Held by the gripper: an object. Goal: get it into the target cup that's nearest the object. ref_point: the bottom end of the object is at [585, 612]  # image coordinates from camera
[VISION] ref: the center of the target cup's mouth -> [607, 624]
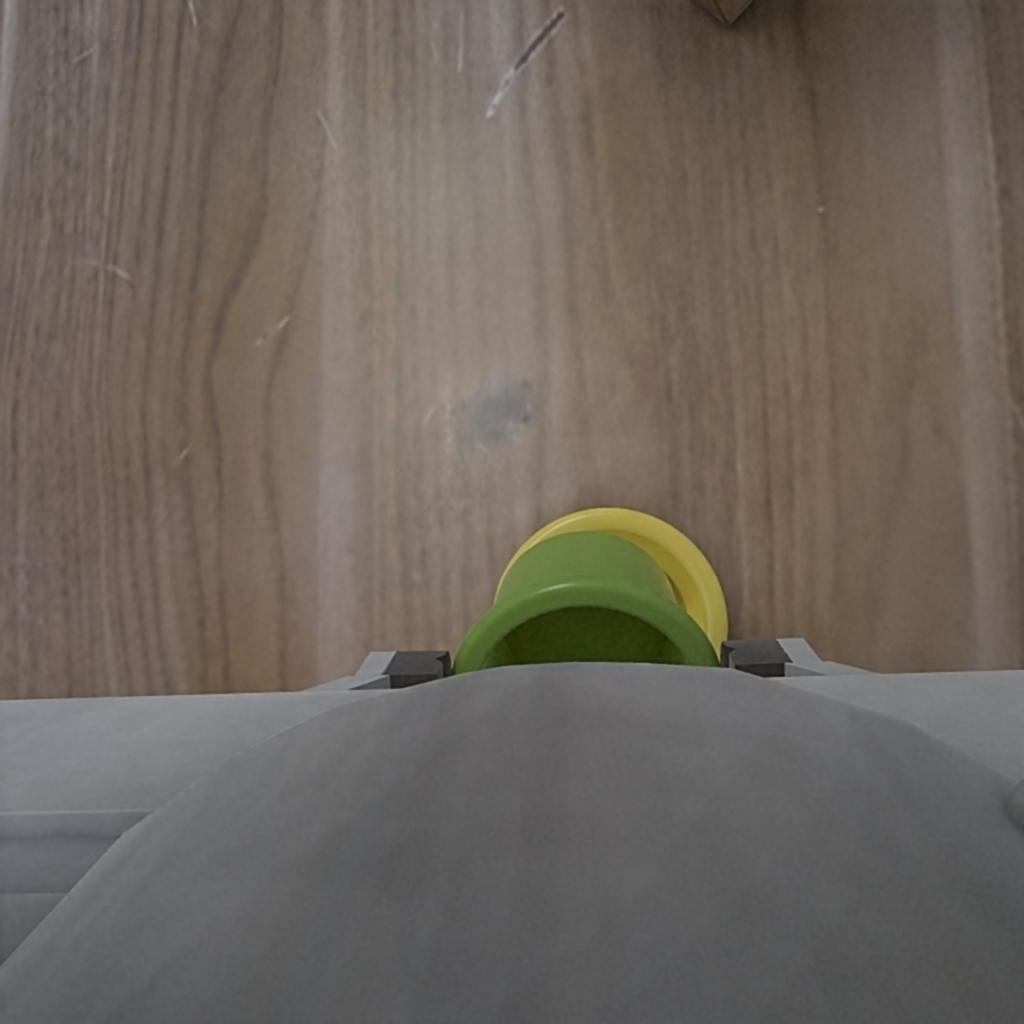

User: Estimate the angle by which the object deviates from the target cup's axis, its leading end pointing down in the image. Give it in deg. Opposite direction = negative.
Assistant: -30

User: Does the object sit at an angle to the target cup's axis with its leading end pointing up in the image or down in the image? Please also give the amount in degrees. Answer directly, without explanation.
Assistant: up, 30°

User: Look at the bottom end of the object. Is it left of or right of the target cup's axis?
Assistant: left

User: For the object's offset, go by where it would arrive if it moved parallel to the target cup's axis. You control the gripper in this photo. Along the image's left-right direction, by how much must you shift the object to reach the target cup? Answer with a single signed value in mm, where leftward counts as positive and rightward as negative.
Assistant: -4.4 mm

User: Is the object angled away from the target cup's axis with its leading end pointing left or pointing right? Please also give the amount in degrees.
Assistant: left, 3°

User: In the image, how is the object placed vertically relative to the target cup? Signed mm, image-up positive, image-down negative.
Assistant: +2.4 mm

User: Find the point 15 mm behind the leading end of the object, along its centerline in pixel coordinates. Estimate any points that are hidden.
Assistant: [585, 647]

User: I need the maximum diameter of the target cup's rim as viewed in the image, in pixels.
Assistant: 193 px

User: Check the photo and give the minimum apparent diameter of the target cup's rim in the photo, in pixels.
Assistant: 189 px

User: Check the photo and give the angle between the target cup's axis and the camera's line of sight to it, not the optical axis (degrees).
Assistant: 2°

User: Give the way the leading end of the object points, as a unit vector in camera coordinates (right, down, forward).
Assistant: [0.06, -0.38, 0.92]

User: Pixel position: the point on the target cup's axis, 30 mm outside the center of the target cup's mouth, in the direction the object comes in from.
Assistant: [602, 622]

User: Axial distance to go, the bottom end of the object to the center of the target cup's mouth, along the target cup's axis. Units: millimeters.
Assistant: Unclear when looking along the axis: roughly 12 to 36 mm. A look from the side would settle it.

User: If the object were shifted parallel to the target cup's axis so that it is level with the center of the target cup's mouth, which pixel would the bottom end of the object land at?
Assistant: [588, 613]
